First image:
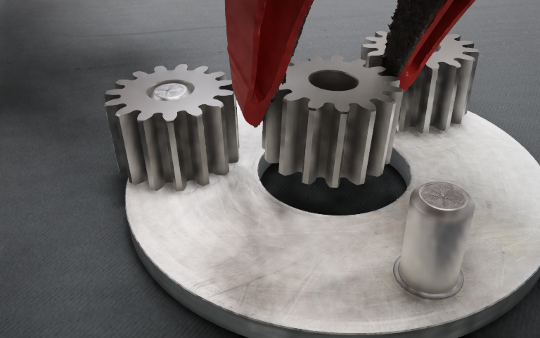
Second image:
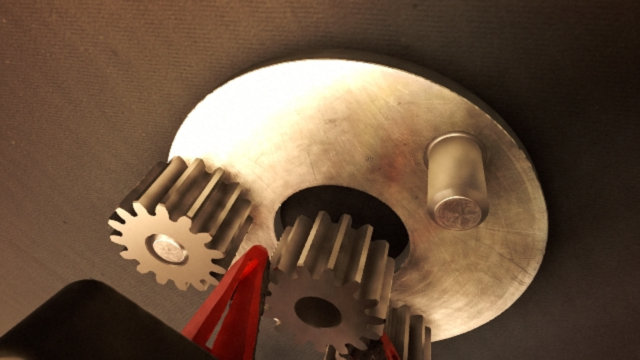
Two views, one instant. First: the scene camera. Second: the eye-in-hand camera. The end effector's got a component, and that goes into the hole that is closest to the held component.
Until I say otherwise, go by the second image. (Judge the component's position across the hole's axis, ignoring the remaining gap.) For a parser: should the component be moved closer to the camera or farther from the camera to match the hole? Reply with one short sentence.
It should be moved closer to the camera.
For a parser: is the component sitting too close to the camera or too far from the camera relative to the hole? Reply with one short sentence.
It is too far from the camera.
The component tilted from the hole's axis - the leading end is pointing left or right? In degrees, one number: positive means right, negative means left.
2
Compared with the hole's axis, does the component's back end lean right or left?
left
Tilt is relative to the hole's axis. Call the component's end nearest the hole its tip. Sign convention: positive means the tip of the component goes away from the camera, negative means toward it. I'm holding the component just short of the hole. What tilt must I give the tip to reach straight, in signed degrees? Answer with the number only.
-3
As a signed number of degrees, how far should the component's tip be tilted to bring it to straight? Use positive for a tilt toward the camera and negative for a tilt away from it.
+3°
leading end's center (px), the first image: (325, 151)
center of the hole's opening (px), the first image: (333, 167)
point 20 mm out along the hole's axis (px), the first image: (336, 114)
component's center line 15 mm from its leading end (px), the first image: (329, 110)
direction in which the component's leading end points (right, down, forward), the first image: [-0.04, 0.83, 0.55]
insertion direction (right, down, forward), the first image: [0.02, 0.83, 0.56]
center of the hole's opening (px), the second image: (339, 239)
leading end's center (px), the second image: (336, 256)
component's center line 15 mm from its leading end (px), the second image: (326, 287)
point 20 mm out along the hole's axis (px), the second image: (328, 282)
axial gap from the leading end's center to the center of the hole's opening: 5.5 mm
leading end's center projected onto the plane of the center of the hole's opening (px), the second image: (338, 245)
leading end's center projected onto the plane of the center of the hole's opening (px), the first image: (324, 164)
